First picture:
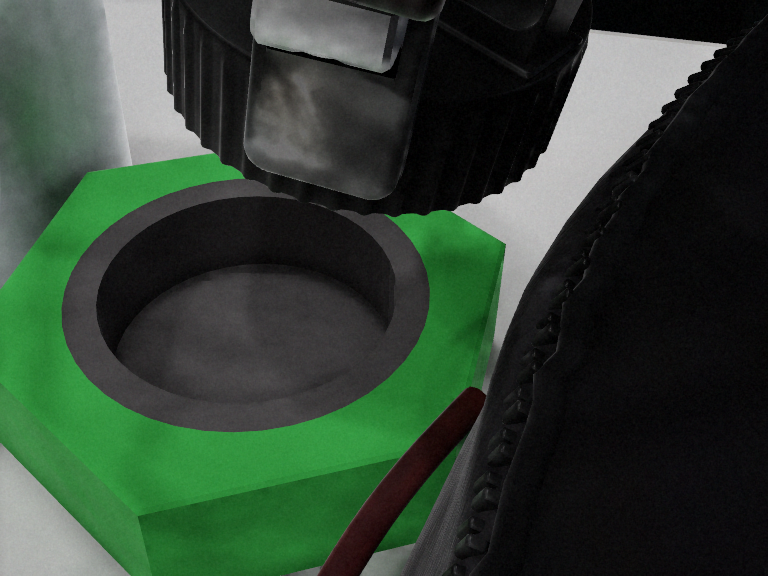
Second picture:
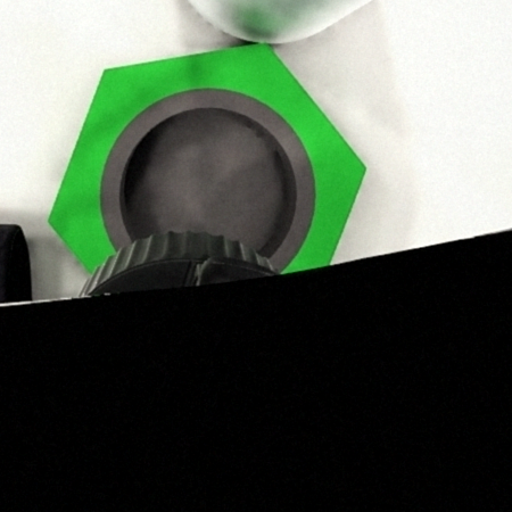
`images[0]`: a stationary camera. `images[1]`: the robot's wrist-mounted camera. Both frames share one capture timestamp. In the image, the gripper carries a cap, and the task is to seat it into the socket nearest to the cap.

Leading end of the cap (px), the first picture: (363, 80)
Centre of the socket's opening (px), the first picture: (248, 289)
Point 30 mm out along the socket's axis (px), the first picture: (238, 188)
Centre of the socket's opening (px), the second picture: (208, 197)
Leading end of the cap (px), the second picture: (186, 337)
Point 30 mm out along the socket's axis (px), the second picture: (212, 207)
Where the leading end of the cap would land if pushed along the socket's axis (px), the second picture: (183, 280)
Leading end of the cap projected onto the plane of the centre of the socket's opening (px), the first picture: (362, 359)

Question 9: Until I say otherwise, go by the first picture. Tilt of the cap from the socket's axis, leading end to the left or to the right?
Left

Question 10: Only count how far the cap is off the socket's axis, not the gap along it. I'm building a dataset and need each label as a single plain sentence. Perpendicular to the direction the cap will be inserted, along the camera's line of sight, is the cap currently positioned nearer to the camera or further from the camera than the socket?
It is positioned nearer to the camera.

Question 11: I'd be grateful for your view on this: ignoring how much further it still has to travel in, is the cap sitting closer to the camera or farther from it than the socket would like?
closer

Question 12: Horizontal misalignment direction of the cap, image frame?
right

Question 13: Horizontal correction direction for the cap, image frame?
left

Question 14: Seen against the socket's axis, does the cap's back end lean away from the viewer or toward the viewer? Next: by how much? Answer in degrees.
5° toward

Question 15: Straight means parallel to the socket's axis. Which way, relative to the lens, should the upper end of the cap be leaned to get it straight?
Away from the lens
